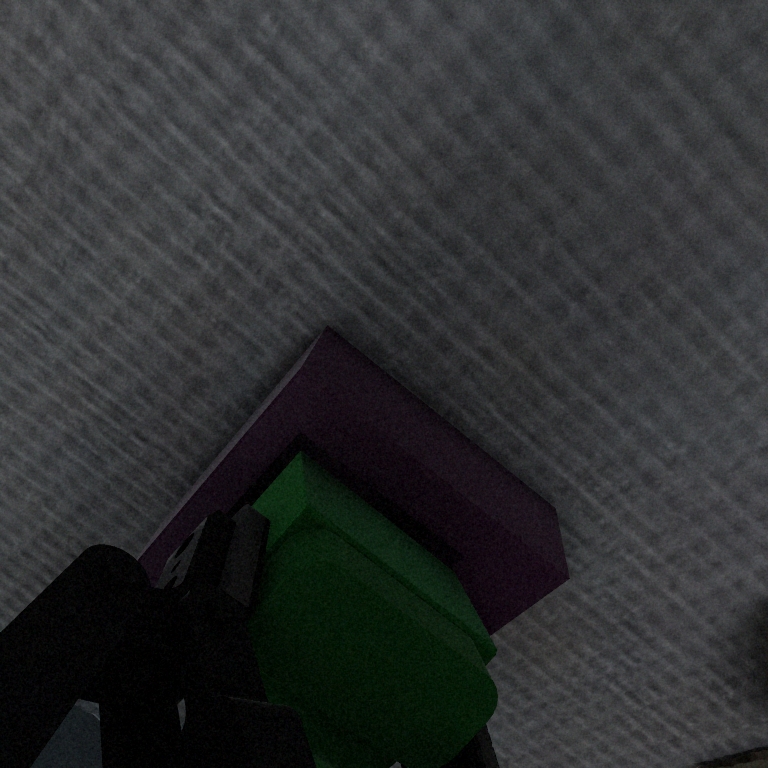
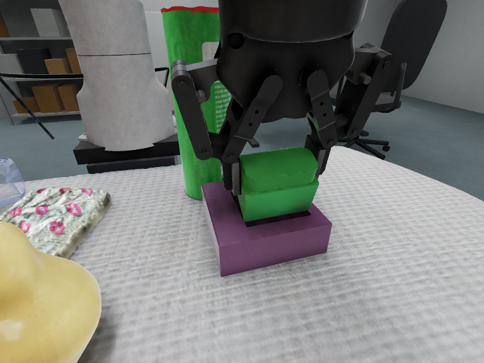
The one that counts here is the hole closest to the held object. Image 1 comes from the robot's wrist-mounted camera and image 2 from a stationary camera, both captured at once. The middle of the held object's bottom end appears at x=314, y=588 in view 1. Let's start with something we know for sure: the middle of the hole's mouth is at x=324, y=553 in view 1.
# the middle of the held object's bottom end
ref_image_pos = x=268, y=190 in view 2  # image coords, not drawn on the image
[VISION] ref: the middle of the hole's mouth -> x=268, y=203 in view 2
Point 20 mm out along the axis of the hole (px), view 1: x=309, y=601
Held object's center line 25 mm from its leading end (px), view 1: x=320, y=640
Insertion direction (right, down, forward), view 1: [0.13, -0.42, 0.90]
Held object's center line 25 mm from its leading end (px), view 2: x=270, y=173
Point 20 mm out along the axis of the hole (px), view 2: x=269, y=185
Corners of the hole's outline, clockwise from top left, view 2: x=230, y=192, x=284, y=184, x=311, y=215, x=246, y=227
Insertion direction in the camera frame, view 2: [0.01, 0.87, 0.49]
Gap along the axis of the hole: 14.4 mm
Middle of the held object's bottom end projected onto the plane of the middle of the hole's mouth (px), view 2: x=267, y=202
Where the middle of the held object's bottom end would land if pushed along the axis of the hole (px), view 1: x=325, y=554
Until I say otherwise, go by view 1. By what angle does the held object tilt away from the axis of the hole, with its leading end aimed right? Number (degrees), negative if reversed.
-12
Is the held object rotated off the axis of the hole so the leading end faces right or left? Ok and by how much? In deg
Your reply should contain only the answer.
12° left
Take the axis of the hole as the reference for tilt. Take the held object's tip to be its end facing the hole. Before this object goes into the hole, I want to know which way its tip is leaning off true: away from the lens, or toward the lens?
Away from the lens
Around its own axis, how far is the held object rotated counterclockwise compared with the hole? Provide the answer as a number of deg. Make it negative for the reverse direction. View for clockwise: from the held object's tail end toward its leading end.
-3
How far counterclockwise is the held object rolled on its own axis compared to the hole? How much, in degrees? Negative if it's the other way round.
-3
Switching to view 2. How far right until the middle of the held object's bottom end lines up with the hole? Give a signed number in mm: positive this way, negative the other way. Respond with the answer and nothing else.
0.6
